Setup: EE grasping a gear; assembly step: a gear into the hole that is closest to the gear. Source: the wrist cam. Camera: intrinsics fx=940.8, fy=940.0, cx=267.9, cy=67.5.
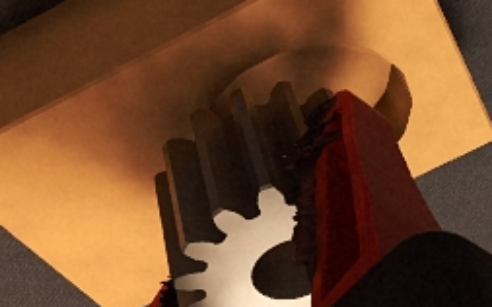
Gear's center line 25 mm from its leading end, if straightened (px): (296, 274)
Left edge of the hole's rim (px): (203, 161)
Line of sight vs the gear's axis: 45 degrees
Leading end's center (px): (265, 167)
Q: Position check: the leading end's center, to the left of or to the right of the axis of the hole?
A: Left
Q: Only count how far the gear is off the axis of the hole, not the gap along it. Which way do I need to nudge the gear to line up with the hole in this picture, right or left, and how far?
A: Right, 10.4 mm
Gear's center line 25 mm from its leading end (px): (295, 266)
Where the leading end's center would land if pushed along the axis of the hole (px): (255, 134)
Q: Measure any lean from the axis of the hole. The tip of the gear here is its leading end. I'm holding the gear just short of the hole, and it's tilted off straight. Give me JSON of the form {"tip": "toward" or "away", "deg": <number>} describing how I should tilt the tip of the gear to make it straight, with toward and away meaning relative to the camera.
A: {"tip": "toward", "deg": 5}
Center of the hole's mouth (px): (307, 127)
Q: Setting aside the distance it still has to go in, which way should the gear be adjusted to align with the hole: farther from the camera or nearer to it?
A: Farther
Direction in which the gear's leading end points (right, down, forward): [-0.21, -0.59, 0.78]
